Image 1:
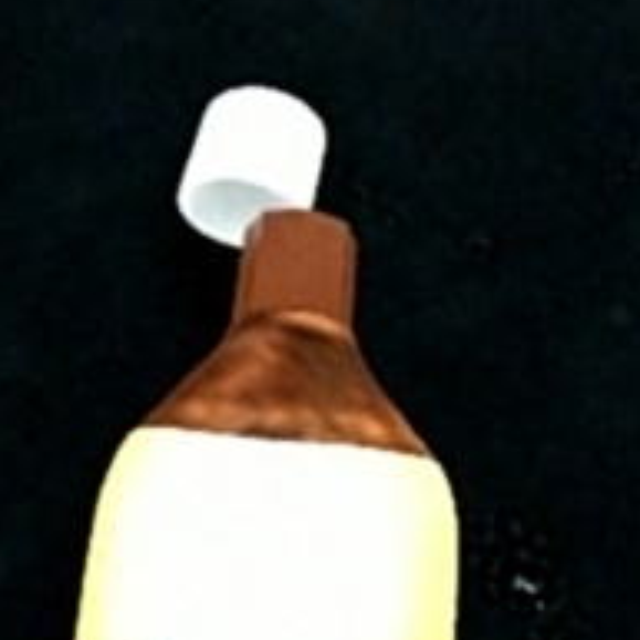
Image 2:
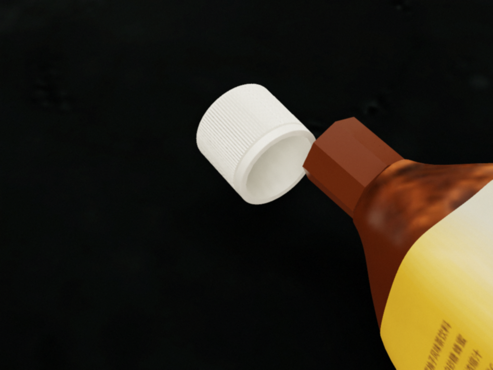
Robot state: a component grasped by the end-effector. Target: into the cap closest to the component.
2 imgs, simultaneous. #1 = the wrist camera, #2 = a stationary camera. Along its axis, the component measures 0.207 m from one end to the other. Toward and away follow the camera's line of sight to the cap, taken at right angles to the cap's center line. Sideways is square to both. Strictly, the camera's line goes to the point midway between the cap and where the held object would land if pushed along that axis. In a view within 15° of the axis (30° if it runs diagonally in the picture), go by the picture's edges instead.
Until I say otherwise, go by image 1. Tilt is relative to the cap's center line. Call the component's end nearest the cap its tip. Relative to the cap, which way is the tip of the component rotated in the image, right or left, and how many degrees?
Left, 6 degrees
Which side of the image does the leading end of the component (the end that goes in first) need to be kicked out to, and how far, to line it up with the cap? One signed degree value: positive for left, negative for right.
-6°
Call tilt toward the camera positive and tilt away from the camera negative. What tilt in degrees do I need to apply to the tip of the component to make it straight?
-2°
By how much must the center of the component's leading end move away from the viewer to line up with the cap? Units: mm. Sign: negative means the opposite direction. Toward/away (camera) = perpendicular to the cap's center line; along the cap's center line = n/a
8
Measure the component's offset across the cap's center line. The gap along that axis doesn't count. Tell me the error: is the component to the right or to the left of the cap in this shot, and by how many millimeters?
To the right, 14 millimeters
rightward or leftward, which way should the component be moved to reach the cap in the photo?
leftward
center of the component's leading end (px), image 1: [301, 236]
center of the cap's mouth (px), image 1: [241, 213]
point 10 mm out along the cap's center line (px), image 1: [231, 251]
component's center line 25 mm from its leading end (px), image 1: [289, 348]
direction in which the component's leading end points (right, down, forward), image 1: [0.07, -0.90, 0.43]
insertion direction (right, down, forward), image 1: [0.16, -0.86, 0.48]
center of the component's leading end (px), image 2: [330, 147]
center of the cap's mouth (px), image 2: [279, 168]
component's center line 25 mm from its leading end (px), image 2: [389, 198]
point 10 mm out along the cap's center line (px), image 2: [298, 188]
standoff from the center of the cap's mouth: 7 mm
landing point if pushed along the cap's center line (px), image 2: [316, 134]
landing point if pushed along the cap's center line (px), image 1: [307, 209]
